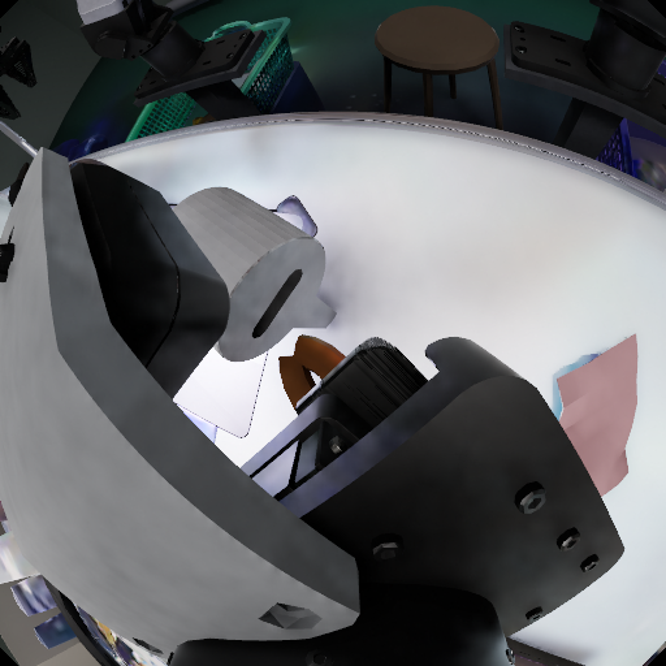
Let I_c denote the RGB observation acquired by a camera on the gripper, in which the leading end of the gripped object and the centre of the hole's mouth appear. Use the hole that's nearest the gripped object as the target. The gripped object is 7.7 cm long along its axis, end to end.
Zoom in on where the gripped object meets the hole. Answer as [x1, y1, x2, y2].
[190, 210, 400, 420]
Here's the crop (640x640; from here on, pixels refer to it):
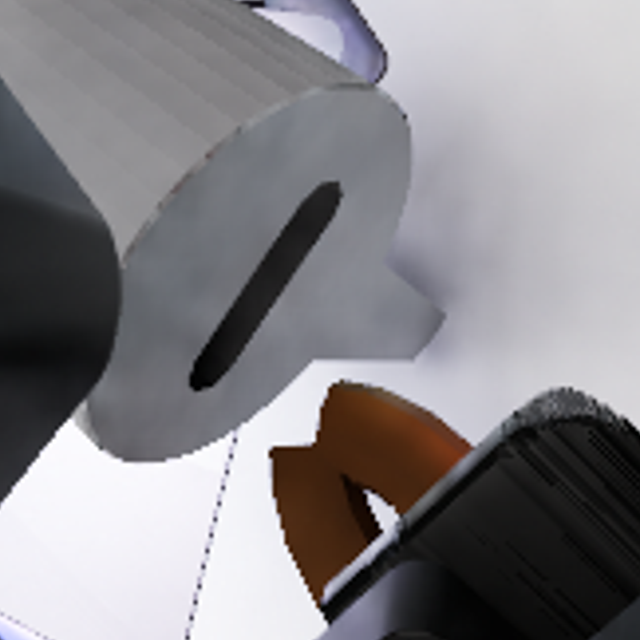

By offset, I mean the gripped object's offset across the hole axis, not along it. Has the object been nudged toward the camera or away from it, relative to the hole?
Away from it

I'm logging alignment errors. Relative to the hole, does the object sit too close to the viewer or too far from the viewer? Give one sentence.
It sits too far from the viewer.

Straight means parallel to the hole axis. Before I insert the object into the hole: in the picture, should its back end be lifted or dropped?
Lifted

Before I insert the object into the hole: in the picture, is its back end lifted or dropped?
Dropped

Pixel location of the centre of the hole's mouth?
[264, 288]

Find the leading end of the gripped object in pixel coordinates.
[306, 414]

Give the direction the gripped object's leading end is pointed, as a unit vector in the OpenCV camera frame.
[-0.61, -0.72, 0.33]

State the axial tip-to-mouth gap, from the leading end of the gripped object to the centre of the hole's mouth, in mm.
12.4 mm

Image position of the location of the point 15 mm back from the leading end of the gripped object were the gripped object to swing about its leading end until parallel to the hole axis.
[379, 475]

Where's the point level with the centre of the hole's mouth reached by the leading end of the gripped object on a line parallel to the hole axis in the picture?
[250, 367]
